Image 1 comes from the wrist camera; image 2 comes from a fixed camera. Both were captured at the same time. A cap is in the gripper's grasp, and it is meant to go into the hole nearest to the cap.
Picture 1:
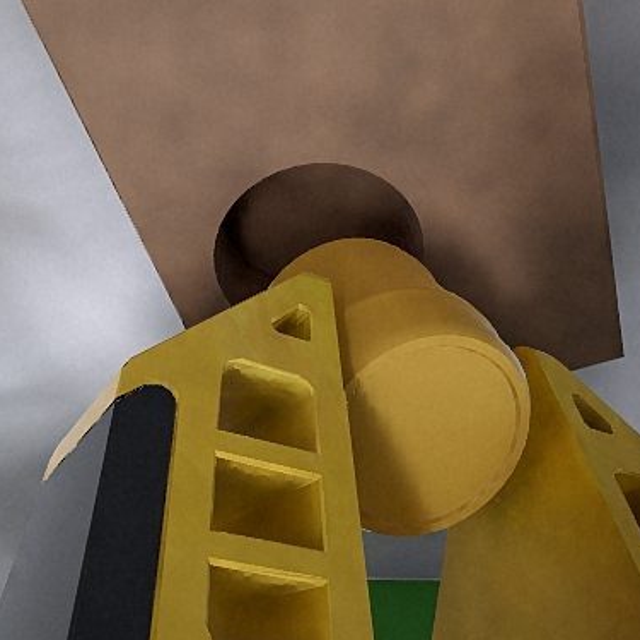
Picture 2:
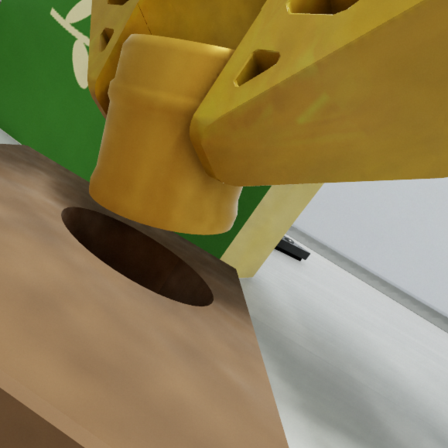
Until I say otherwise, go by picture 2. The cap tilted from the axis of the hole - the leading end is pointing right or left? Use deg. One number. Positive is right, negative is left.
15

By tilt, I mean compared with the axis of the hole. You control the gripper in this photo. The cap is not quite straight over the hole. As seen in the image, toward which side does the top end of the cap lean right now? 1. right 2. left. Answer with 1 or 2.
2

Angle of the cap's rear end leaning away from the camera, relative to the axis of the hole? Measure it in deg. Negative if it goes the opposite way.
-9

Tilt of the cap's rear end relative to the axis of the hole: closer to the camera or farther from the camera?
Closer

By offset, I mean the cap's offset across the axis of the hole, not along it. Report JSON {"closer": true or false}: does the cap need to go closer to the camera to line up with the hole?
{"closer": true}

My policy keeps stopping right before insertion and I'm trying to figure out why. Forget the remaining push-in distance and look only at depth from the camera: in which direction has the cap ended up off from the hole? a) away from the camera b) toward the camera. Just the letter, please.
a

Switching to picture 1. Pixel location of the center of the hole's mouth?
(319, 258)

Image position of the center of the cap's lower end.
(348, 331)

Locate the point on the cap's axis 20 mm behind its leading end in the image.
(390, 388)

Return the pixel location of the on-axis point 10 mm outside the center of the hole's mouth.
(324, 291)

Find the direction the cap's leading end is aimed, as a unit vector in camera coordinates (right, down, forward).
[-0.26, -0.30, 0.92]

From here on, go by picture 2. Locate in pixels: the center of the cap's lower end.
(159, 204)

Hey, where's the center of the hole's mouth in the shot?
(137, 251)

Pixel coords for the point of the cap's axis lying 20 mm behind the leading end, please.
(183, 117)

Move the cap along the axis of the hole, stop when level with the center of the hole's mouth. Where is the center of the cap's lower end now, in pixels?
(137, 239)

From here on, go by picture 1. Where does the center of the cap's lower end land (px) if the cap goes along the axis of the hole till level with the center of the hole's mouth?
(342, 297)
